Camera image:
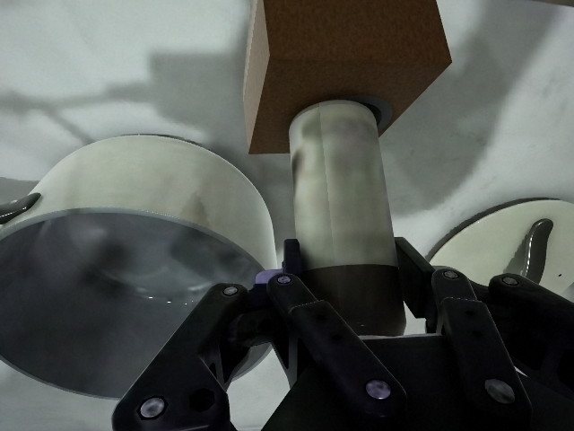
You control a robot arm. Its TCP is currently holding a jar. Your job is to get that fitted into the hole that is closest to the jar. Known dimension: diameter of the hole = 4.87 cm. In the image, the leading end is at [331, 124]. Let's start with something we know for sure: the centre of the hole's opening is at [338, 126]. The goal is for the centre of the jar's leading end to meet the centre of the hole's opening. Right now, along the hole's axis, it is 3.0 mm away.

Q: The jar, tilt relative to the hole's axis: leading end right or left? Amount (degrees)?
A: 3.7° right
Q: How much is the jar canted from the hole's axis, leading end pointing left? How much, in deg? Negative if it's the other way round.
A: -3.7
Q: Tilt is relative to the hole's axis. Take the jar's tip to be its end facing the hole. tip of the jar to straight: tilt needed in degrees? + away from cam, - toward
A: -5.3°
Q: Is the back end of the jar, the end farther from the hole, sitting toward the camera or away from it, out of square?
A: Toward the camera
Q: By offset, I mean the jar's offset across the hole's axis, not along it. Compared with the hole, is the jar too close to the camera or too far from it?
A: Too close
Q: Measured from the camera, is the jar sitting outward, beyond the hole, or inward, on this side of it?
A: Inward
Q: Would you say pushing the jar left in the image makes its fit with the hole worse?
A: Yes
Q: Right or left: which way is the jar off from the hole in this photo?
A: It's off to the left.
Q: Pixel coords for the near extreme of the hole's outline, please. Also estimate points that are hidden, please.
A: [335, 104]
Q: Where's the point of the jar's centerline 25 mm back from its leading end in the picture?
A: [334, 166]
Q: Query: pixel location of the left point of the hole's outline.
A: [296, 134]
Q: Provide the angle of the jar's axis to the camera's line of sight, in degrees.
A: 58.1
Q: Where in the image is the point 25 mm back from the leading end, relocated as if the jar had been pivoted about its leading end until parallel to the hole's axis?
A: [338, 167]
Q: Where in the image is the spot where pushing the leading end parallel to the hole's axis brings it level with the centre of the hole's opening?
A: [330, 119]
